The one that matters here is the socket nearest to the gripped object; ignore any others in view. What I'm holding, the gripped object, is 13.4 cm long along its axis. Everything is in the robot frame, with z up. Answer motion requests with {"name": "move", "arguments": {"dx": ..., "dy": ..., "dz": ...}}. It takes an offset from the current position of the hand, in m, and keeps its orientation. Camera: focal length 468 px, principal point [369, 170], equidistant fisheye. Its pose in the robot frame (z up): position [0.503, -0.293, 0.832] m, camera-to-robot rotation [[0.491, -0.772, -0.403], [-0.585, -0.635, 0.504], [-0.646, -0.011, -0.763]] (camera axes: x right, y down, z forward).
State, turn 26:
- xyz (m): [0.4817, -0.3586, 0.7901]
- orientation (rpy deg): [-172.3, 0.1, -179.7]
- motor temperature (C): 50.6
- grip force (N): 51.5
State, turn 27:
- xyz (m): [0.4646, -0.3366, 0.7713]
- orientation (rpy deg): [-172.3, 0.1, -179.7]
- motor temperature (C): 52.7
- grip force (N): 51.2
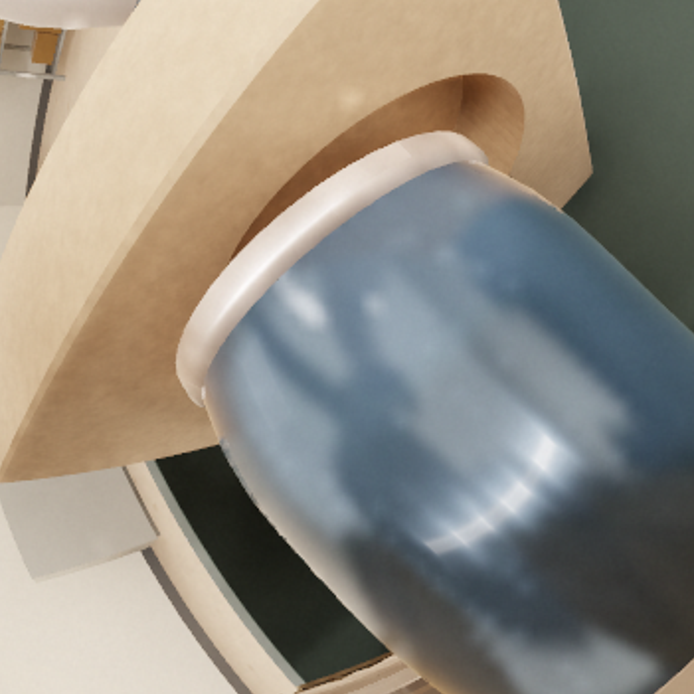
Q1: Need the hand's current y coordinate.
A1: -0.3366 m
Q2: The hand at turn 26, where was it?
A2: [0.4817, -0.3586, 0.7901]
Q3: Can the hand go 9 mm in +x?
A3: {"name": "move", "arguments": {"dx": 0.0090, "dy": 0.0000, "dz": 0.0000}}
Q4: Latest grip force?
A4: 51.2 N
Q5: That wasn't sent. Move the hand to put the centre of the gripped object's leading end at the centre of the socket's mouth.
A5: {"name": "move", "arguments": {"dx": 0.0056, "dy": 0.0021, "dz": -0.0083}}
